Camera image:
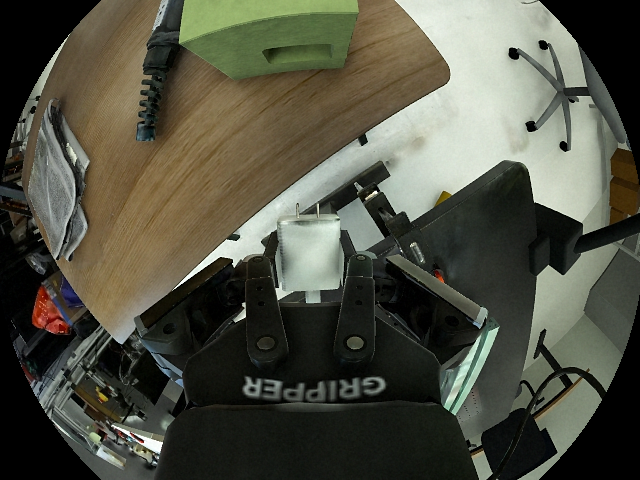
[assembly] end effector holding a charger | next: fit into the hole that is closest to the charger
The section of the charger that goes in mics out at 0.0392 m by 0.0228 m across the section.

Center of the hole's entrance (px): [299, 53]
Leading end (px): [307, 203]
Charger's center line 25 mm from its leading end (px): [309, 241]
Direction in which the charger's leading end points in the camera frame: [-0.03, -0.96, -0.28]
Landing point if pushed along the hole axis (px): [298, 51]
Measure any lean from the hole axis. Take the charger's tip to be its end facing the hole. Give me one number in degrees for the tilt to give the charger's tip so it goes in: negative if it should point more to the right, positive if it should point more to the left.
+2°
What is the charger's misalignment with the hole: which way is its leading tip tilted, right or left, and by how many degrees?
Right, 2 degrees
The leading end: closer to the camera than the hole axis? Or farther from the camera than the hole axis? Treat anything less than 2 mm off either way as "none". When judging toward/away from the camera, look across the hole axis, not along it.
Closer
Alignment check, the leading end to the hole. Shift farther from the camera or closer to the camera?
Farther
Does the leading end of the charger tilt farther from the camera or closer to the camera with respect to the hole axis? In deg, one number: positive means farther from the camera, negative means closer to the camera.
6
